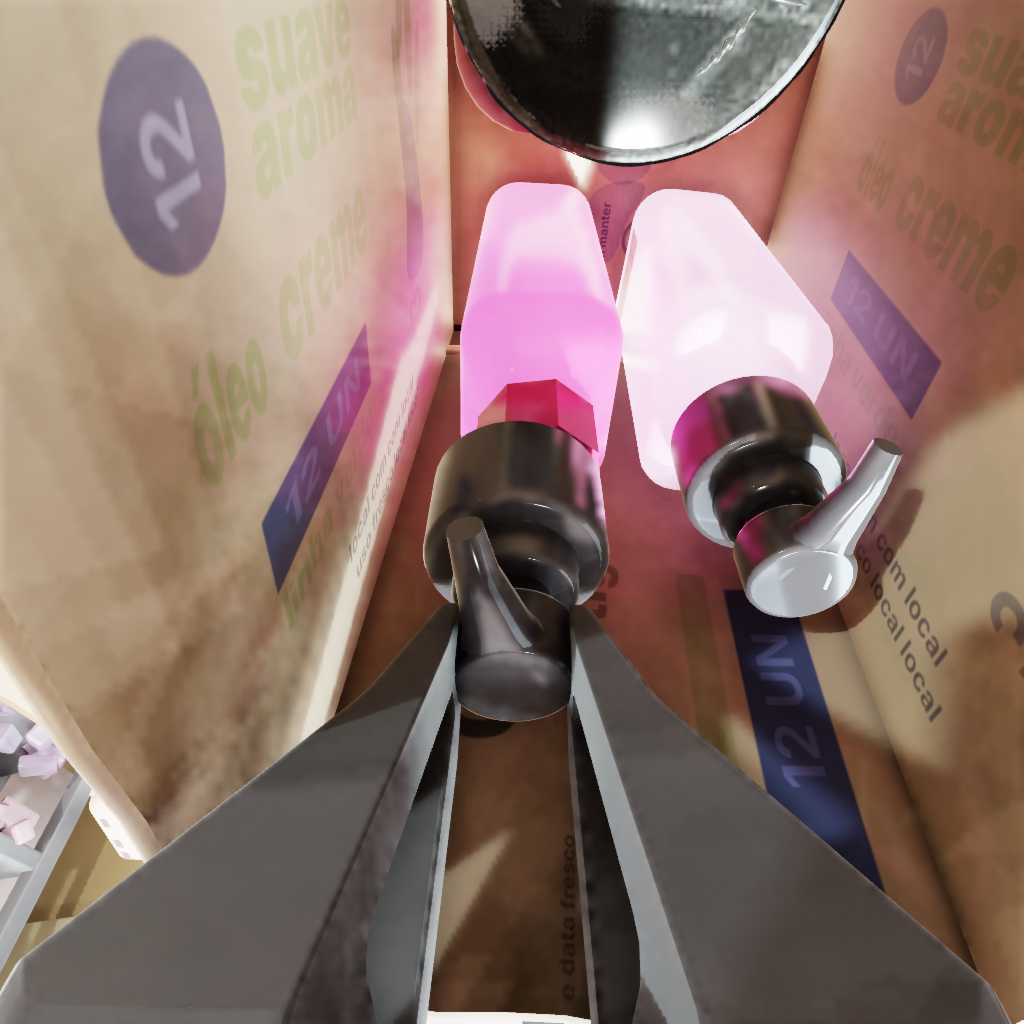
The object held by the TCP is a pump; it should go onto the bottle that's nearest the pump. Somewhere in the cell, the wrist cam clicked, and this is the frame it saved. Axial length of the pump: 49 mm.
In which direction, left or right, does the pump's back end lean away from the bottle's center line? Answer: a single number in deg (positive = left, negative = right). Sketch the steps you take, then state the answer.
Leading end at (517, 490)
30 mm back along its center line: (515, 597)
If it were straight, that would be at (514, 596)
The difference has a component of 0.8 px right
At about 5.59 px/mm, that's 0.8 / 5.59 = 0.1 mm
Its back end leans asin(0.1 / 30) = 0° that way
Answer: 0
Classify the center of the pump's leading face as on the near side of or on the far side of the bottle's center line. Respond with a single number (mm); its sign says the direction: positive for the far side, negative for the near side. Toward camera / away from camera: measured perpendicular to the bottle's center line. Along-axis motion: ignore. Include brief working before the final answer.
Leading end at (517, 490), bottle at (537, 478)
Gap along the axis ≈ 8.6 mm
Pushed straight on, it lands at (518, 465)
Its miss has a component of 13.1 px to the near side
Scale that way ≈ 3.55 px/mm
Offset = 13.1 / 3.55 = 3.7 mm
Answer: -3.7
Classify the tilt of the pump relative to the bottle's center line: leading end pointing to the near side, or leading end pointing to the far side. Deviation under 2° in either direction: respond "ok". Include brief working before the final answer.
If it were straight, the pump would be seen about 39° from end-on
It's seen about 40° from end-on
Its back end leans 40 - 39 = 1° to the far side, so its leading end points to the near side
Answer: ok
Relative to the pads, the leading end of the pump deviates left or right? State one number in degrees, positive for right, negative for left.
0
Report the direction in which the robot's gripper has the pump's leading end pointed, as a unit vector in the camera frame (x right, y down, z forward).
[0.02, -0.66, 0.75]
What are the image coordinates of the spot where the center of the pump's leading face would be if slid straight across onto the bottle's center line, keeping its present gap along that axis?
(538, 503)
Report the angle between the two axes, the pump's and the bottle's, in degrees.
0°
